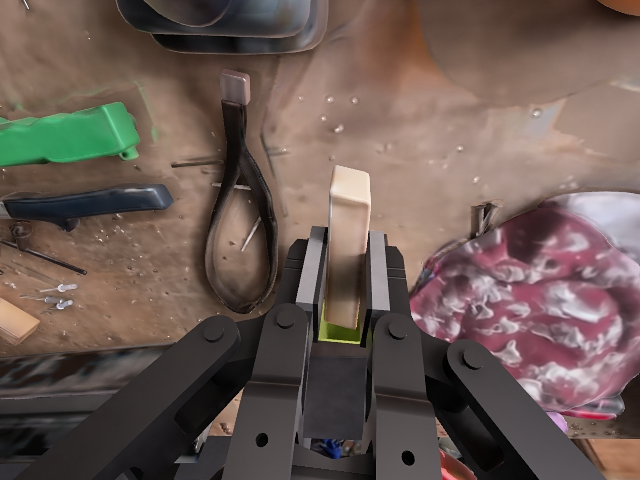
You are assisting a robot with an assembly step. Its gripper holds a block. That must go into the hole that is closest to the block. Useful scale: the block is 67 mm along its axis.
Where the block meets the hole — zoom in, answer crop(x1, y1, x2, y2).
crop(230, 140, 520, 430)
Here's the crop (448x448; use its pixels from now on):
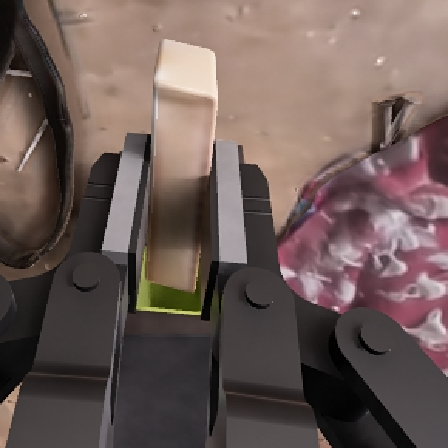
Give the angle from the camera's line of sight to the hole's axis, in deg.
47
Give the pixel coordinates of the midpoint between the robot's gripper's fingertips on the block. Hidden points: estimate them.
(177,183)
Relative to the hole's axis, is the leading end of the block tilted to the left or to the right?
left
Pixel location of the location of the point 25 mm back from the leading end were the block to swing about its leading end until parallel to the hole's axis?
(164,194)
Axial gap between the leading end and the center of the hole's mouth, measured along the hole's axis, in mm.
3.2 mm
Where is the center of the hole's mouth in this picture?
(170,277)
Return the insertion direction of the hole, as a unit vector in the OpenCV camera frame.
[0.12, 0.87, 0.48]
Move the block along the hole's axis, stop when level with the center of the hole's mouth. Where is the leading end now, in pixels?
(172,272)
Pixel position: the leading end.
(172,264)
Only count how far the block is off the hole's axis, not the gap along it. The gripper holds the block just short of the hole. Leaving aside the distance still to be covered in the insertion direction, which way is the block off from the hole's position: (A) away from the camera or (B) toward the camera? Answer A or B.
A
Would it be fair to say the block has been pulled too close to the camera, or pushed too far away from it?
pushed
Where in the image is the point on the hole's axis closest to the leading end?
(169,269)
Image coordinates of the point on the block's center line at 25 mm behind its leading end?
(178,204)
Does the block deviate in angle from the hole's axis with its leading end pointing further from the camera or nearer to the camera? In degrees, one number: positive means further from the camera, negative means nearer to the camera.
+11
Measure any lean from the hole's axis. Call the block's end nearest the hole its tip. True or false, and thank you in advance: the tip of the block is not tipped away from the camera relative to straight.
False
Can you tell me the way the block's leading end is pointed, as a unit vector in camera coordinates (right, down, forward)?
[-0.02, 0.77, 0.64]
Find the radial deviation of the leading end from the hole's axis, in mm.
2.1
